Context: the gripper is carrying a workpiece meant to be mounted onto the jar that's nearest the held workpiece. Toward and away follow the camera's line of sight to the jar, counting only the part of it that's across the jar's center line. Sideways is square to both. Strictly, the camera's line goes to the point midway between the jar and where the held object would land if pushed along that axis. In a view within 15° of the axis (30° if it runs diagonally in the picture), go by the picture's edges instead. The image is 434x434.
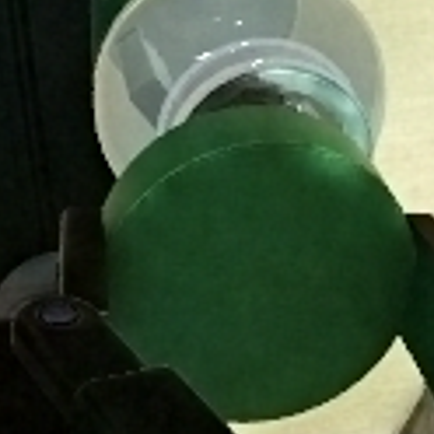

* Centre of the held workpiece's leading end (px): (247, 250)
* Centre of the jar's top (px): (274, 167)
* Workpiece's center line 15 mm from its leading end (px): (259, 287)
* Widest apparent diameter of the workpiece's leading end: 301 px
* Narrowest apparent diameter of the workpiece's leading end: 264 px
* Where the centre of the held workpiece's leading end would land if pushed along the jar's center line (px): (222, 177)

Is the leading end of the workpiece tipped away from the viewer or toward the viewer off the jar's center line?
Away

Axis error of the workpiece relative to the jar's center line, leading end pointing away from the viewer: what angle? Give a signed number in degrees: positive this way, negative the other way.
4
